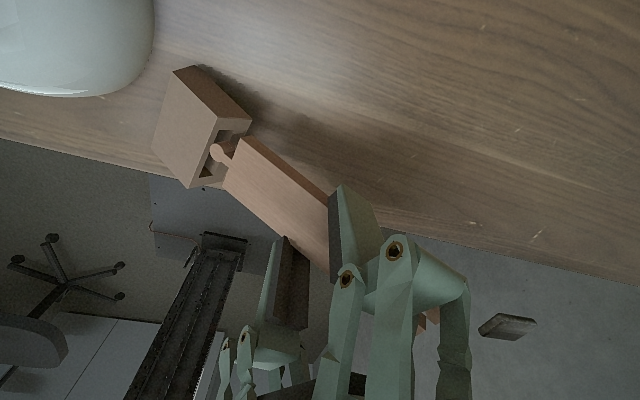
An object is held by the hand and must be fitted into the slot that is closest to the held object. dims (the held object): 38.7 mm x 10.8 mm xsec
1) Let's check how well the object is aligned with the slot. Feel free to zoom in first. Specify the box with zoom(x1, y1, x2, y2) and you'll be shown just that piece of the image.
zoom(50, 30, 330, 310)
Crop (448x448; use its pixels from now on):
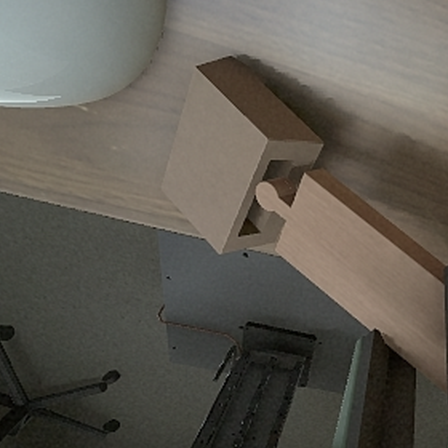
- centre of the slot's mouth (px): [265, 199]
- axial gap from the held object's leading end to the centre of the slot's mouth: 2.7 mm
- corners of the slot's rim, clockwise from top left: [270, 159], [295, 160], [261, 232], [237, 237]
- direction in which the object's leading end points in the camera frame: [-0.78, -0.62, 0.10]
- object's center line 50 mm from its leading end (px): [361, 263]
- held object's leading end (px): [266, 185]
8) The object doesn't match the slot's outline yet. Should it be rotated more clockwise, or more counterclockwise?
It should be rotated more clockwise.
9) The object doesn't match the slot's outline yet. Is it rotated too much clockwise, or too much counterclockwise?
It's rotated too much counterclockwise.
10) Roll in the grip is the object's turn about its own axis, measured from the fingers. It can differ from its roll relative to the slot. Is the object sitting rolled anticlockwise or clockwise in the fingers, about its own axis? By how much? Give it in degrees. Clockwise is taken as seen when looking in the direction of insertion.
anticlockwise, 2°
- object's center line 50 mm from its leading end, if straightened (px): [350, 271]
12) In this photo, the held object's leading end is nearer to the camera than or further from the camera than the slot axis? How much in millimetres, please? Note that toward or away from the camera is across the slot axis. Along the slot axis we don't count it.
nearer, 11.1 mm
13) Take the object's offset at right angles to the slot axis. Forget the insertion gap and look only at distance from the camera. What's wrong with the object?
Too close to the camera.
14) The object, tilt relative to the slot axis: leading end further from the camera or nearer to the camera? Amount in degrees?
nearer, 3°
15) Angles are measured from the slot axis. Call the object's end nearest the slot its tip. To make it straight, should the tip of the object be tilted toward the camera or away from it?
The tip should be tilted 3° away from the camera.
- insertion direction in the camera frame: [-0.70, -0.69, 0.18]
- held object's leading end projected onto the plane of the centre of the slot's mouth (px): [262, 180]
